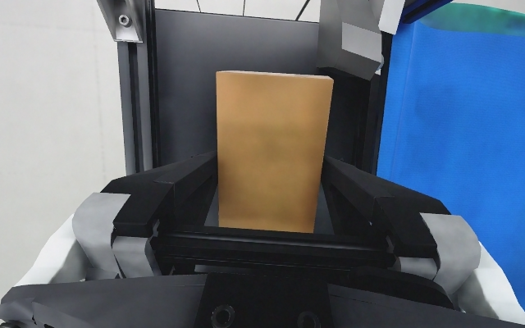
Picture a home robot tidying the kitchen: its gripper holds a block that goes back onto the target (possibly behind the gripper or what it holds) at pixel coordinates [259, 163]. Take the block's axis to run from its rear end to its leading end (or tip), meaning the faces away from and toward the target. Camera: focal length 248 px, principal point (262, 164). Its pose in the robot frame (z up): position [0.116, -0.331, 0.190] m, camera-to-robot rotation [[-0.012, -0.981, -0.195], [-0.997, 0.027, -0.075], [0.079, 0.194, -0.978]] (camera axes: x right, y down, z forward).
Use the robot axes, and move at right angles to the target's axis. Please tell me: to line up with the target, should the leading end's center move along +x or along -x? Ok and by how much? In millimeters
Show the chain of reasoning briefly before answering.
Move right ≈ -7.3 mm, along [-0.01, -1.00, 0.00]
Move down in the image ≈ 14.3 mm, along [-1.00, 0.01, 0.00]
x: -7.3 × -0.01 + 14.3 × -1.0 = -14.2 mm
So: 14.2 mm -x
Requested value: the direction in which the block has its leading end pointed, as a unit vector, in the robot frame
[0.16, -0.13, -0.98]
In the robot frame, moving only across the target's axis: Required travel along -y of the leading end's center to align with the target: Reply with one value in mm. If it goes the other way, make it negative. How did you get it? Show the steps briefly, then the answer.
Move right ≈ -7.3 mm, along [-0.01, -1.00, 0.00]
Move down in the image ≈ 14.3 mm, along [-1.00, 0.01, 0.00]
y: -7.3 × -1.0 + 14.3 × 0.01 = 7.4 mm
So: -7.4
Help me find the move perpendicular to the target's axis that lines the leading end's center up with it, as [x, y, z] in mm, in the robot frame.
[-14.2, 7.5, 0.0]
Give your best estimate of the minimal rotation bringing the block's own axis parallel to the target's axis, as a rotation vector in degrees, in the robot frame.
[7, 9, 0]
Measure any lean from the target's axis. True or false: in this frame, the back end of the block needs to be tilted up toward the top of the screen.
True
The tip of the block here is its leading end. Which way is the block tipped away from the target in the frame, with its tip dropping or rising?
rising
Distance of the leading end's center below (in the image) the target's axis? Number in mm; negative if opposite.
-14.3
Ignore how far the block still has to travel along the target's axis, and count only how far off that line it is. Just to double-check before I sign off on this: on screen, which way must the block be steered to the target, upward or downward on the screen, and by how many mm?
Downward, 14.3 mm
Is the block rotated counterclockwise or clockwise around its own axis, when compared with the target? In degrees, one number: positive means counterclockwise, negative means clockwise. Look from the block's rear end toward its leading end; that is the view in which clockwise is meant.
-1
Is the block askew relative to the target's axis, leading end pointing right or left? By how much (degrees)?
7 degrees right
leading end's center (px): (273, 152)
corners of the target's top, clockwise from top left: (154, 7), (367, 22), (339, 281), (166, 285)
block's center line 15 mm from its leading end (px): (273, 159)
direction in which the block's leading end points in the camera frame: [0.05, -0.35, 0.94]
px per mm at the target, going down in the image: 1.2
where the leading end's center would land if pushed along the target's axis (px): (268, 146)
